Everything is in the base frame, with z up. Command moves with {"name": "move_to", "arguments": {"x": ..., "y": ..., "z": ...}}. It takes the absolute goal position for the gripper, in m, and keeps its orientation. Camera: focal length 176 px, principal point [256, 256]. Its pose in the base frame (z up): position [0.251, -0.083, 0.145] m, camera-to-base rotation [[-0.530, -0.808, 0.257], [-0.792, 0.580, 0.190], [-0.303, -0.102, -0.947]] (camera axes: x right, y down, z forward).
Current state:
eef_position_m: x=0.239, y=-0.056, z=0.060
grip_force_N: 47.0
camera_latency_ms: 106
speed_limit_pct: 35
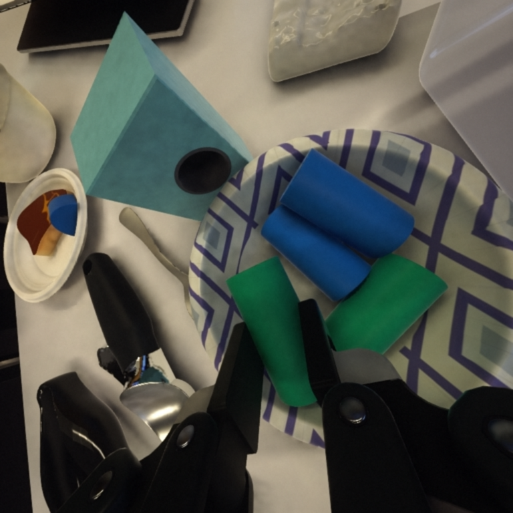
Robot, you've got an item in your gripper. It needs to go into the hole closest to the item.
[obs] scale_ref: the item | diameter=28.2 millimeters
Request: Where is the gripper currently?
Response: x=0.239, y=-0.056, z=0.060
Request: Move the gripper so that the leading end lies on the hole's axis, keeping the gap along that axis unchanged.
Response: {"name": "move_to", "arguments": {"x": 0.239, "y": -0.056, "z": 0.060}}
